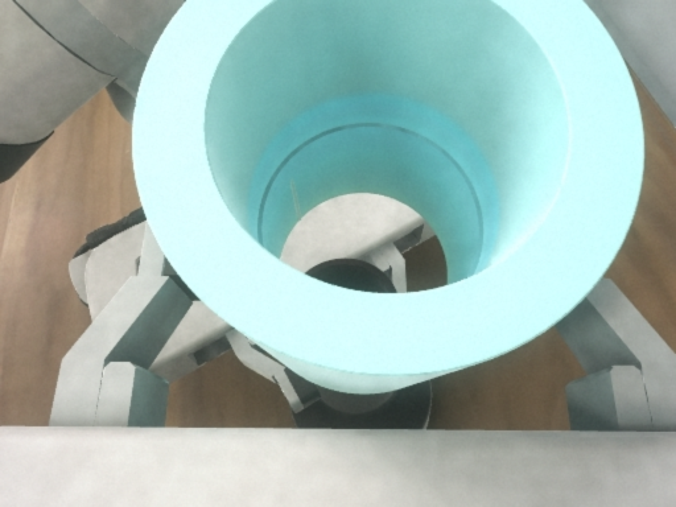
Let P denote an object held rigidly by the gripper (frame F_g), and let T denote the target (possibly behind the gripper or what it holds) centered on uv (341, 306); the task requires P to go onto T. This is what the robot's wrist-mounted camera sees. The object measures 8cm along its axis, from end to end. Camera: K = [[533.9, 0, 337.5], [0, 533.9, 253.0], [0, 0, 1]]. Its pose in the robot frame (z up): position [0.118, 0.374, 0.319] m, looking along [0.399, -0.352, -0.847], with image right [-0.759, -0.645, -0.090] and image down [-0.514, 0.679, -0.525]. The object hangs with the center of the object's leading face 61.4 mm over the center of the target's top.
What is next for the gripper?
Swing the object's top 3° left and 16° to the far side, pivoting on its lower end. Shift the object 8.2 mm left and 21.3 mm to the far side. Then slide it straight on.
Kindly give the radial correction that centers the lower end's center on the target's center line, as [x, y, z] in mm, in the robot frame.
[21.2, -8.4, 0.0]
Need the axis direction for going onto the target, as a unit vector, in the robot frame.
[0.00, 0.00, -1.00]
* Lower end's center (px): [362, 271]
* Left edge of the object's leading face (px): [244, 288]
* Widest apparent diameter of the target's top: 115 px
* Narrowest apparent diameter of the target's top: 103 px
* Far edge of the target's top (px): [335, 257]
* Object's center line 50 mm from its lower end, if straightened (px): [349, 140]
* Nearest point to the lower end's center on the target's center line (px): [324, 212]
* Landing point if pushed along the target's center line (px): [371, 355]
